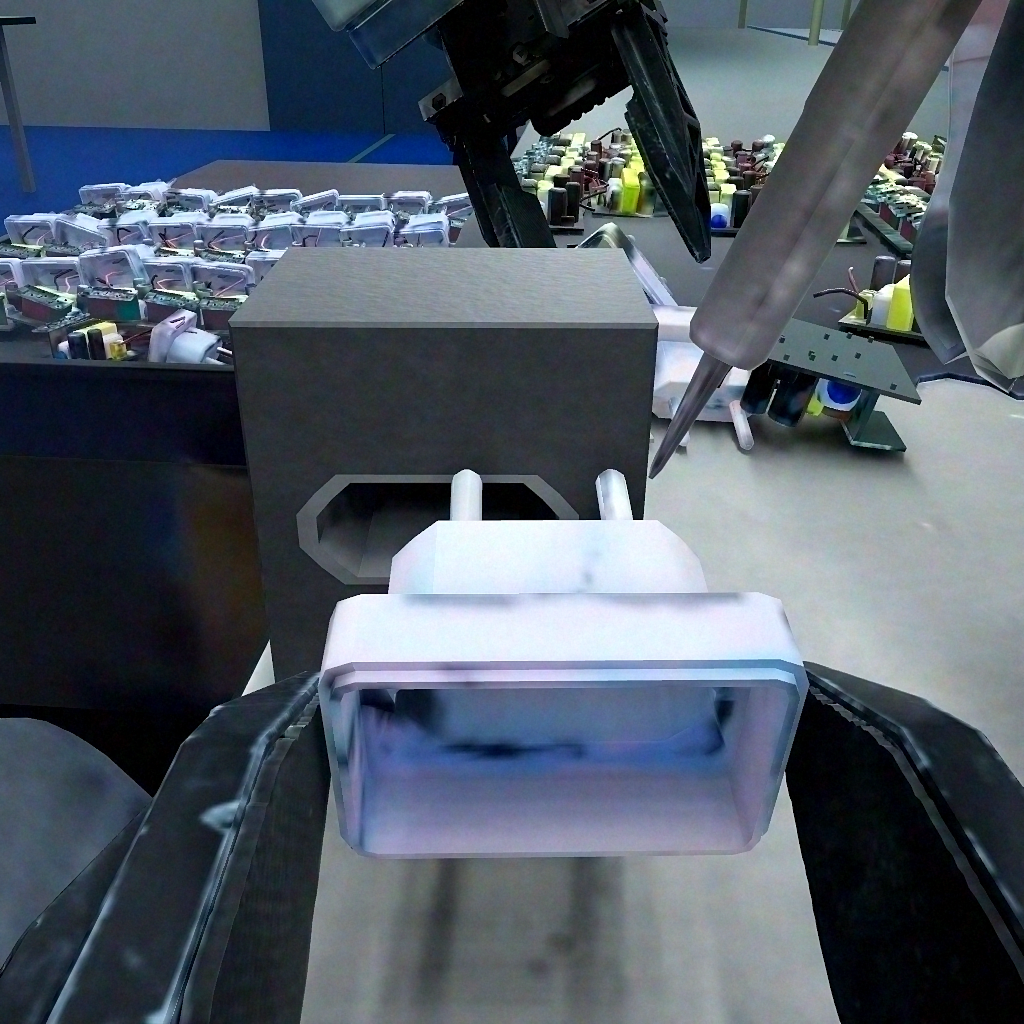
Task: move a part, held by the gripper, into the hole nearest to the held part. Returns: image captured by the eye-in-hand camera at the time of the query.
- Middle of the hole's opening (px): (438, 531)
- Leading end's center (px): (538, 475)
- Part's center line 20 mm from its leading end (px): (545, 574)
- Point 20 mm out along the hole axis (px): (430, 603)
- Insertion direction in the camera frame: [-0.01, -0.47, 0.88]
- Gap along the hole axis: 13.6 mm
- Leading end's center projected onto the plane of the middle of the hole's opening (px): (535, 434)
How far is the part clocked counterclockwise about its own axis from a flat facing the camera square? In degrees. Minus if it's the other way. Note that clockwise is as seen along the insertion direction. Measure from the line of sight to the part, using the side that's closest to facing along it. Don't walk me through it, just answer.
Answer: -5.1
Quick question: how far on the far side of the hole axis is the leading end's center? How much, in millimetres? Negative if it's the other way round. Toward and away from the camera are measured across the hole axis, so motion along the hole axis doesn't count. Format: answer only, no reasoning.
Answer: -16.4
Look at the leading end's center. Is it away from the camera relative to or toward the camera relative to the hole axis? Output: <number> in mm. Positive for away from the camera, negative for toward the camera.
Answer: -16.4
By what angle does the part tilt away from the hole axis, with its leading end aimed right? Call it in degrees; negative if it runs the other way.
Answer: -0.9
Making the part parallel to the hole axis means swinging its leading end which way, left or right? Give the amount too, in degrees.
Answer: Right, 0.9°
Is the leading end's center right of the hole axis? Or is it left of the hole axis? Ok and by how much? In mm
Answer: Right, 13.9 mm
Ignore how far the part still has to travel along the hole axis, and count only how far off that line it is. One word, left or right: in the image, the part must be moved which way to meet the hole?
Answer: left
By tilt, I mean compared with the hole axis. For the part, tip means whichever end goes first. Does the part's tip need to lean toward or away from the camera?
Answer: It needs to lean away from the camera.
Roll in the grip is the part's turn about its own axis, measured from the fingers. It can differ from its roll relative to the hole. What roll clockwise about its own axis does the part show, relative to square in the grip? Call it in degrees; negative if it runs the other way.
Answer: -1.7
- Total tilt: 9.6°
